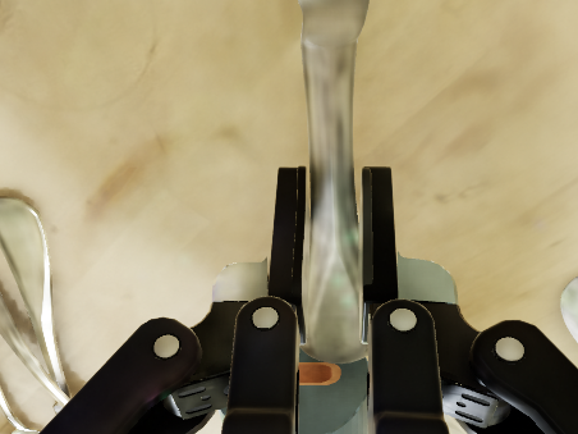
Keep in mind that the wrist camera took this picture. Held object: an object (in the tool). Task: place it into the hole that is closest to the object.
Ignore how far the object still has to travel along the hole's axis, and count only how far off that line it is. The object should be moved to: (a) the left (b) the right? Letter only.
a
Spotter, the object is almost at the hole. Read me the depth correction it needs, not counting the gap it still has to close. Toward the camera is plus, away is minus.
-3 mm
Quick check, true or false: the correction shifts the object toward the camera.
False
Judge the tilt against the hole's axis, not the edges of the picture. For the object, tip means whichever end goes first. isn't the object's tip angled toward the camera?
no
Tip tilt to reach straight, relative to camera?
6° toward the camera.
